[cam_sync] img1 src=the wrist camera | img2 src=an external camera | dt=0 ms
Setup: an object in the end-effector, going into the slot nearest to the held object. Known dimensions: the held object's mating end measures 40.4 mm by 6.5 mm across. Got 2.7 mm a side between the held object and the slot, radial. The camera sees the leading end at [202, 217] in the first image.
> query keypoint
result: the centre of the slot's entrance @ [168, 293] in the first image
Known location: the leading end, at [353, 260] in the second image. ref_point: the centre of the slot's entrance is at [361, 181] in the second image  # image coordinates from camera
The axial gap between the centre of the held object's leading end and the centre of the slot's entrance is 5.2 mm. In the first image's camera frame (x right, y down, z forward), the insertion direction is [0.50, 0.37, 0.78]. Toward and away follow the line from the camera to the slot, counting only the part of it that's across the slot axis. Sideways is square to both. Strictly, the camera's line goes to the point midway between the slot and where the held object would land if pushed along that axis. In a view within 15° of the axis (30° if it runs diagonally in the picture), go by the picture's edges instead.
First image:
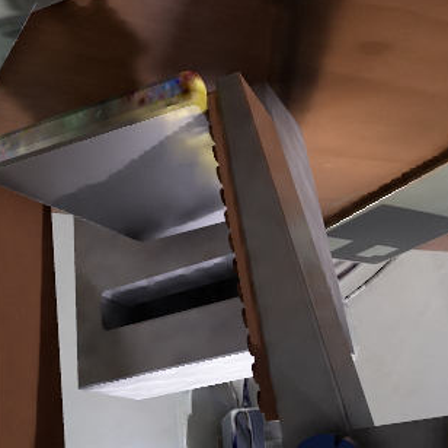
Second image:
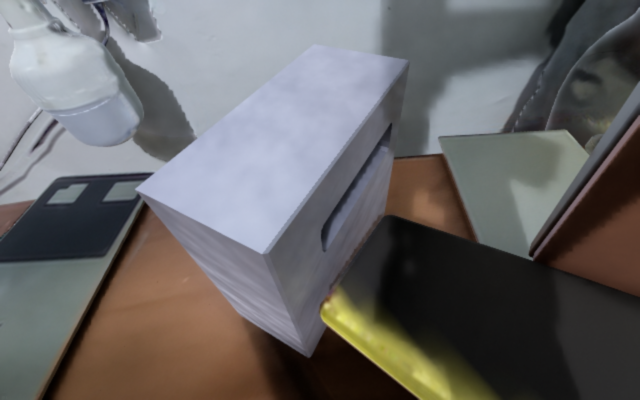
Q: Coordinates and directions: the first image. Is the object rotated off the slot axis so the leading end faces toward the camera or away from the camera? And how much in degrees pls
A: away, 8.7°
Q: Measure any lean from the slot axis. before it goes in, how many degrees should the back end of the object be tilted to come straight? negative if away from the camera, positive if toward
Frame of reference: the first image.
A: -8.7°
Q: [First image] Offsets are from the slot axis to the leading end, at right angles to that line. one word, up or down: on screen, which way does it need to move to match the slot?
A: down
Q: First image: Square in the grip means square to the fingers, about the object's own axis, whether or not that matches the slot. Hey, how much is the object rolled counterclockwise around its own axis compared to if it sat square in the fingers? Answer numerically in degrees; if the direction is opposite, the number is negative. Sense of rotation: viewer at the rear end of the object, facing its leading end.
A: -0.2
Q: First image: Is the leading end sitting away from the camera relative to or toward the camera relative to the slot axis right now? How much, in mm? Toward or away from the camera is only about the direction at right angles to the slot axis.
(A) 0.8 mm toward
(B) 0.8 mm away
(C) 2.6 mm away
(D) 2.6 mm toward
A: A
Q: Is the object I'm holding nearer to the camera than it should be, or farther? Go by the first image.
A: It's nearer than it should be.
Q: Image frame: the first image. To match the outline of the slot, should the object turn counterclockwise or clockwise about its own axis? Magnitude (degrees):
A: counterclockwise, 0.4°
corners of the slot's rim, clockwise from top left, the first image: [99, 292], [241, 250], [248, 294], [101, 332]
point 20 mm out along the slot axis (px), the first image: [128, 275]
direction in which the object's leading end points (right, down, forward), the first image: [0.39, 0.30, 0.87]
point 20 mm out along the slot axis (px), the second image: [432, 206]
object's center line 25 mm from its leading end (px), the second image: [439, 305]
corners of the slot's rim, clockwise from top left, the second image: [393, 119], [388, 149], [323, 256], [320, 230]
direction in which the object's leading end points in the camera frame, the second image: [-0.80, -0.34, 0.50]
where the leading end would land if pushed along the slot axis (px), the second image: [337, 253]
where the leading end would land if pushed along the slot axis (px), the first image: [210, 223]
